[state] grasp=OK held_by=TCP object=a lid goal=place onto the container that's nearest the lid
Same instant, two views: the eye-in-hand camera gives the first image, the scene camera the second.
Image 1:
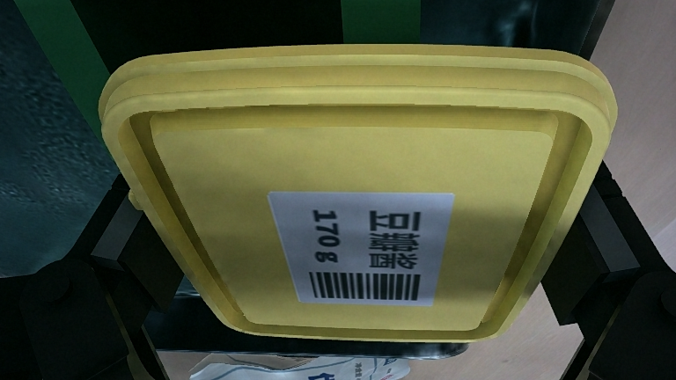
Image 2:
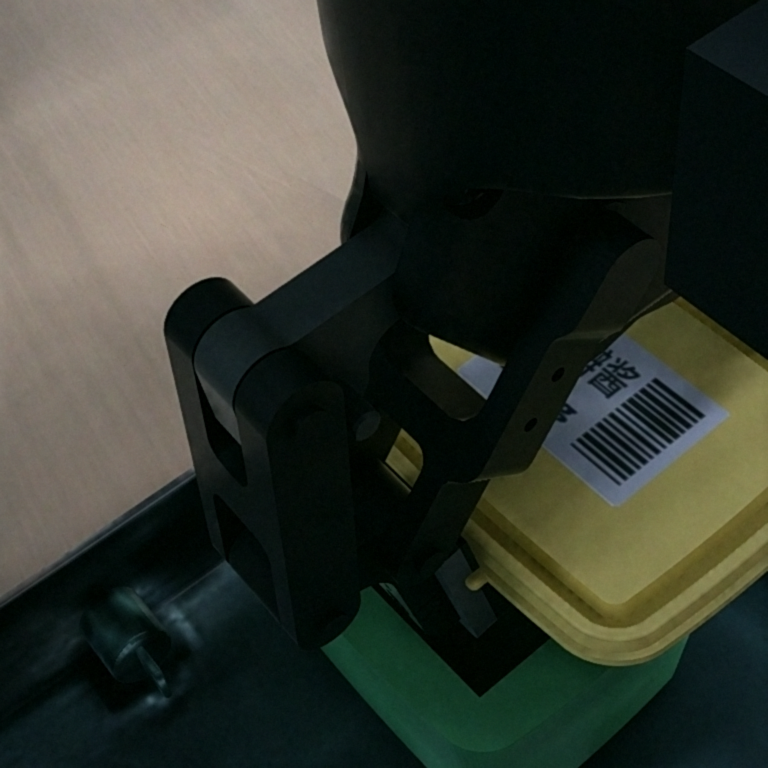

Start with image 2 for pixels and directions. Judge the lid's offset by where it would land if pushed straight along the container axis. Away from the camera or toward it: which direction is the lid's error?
Away from the camera.
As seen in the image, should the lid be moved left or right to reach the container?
Left
